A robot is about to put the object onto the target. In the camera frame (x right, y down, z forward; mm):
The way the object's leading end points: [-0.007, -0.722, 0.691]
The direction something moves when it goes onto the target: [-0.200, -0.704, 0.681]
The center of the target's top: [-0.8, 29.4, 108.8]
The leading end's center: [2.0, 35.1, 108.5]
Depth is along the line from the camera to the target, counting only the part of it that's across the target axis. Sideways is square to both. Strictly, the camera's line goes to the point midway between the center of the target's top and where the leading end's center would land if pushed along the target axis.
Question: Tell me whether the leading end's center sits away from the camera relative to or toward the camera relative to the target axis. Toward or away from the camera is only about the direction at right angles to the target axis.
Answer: away
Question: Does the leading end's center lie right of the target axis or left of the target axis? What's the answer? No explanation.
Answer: right
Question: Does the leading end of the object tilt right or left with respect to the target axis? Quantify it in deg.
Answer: right, 11 degrees
